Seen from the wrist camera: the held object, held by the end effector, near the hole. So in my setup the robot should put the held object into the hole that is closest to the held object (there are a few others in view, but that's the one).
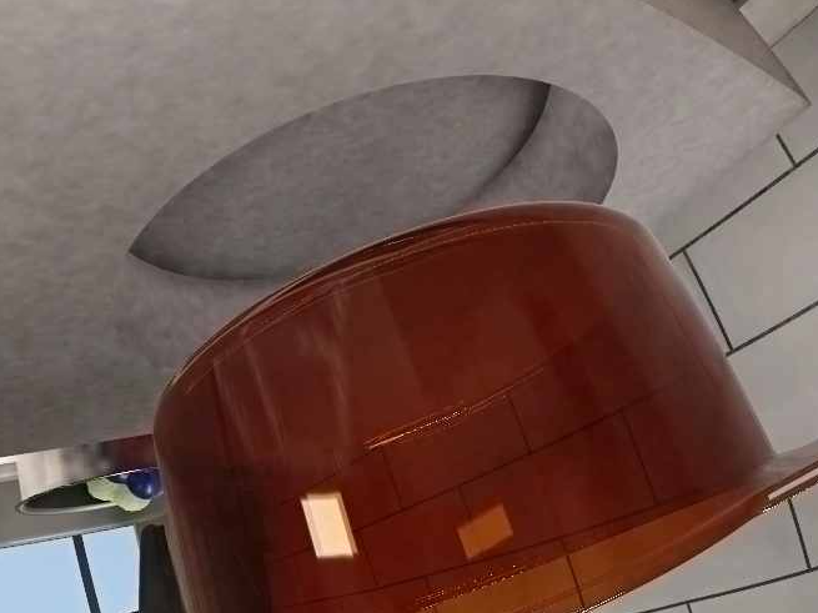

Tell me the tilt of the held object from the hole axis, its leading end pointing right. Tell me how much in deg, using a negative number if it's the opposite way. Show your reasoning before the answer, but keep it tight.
Leading end at (411, 356)
30 mm back along its center line: (482, 542)
If it were straight, that would be at (478, 544)
The difference has a component of 4.6 px right
At about 6.97 px/mm, that's 4.6 / 6.97 = 0.7 mm
Its back end leans asin(0.7 / 30) = 1° that way, so its leading end points left
So: -1

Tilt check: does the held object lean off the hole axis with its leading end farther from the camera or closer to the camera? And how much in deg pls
3° farther
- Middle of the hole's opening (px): (379, 267)
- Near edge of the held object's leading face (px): (363, 234)
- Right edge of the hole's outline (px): (613, 180)

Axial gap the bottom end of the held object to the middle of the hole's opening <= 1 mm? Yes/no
No
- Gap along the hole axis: 15.8 mm
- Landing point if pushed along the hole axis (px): (377, 267)
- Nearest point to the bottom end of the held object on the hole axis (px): (413, 355)
